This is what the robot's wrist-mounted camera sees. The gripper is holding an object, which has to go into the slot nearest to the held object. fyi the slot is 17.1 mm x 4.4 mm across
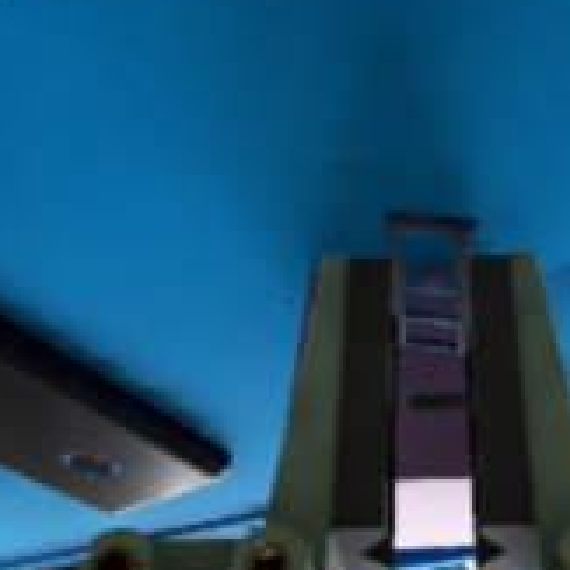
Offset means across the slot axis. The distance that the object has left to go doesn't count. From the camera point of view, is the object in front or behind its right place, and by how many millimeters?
In front, 6.9 mm

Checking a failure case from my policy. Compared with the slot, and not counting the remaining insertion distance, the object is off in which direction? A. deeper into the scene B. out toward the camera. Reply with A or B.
B

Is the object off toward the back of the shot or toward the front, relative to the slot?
Toward the front

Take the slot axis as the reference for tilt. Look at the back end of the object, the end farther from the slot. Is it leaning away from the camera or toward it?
Toward it

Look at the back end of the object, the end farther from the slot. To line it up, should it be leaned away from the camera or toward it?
Away

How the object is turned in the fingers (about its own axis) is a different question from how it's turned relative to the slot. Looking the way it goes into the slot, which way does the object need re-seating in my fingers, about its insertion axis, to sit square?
Counterclockwise

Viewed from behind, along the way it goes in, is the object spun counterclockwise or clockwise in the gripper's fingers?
clockwise

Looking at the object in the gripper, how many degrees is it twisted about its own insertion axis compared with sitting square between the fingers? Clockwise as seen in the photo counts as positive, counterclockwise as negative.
9.8°

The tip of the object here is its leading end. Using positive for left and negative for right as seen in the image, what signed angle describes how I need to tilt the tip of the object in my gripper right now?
-2.8°

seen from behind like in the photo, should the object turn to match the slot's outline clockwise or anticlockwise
anticlockwise

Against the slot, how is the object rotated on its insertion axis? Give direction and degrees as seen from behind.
Clockwise 8.8°

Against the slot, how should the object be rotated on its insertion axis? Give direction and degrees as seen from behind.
Anticlockwise 8.8°
